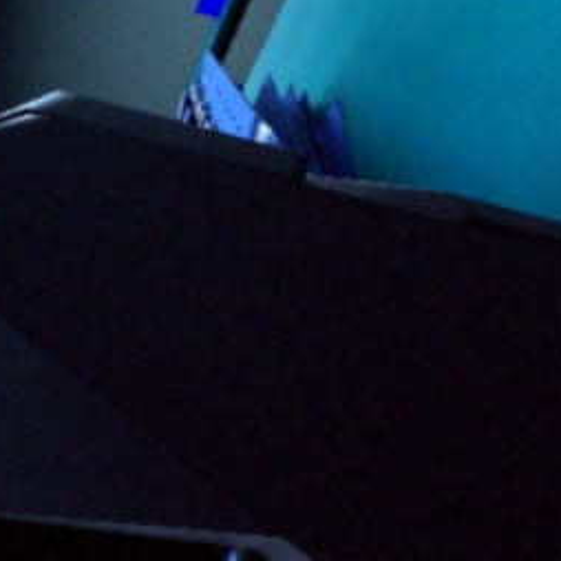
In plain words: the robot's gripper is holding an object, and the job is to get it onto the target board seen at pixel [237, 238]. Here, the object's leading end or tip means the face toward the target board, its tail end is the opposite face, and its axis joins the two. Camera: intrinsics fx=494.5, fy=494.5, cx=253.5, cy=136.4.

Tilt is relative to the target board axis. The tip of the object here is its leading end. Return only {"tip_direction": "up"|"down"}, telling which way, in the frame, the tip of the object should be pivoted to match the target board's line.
{"tip_direction": "down"}
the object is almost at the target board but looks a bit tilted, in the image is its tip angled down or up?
its tip is angled up.
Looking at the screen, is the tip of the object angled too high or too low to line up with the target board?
Too high
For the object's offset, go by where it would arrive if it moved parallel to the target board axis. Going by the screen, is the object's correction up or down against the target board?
The correction is down on the screen.
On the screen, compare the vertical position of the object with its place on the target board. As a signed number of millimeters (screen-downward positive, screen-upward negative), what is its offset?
-10.3 mm
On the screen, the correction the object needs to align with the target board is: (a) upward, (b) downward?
(b) downward
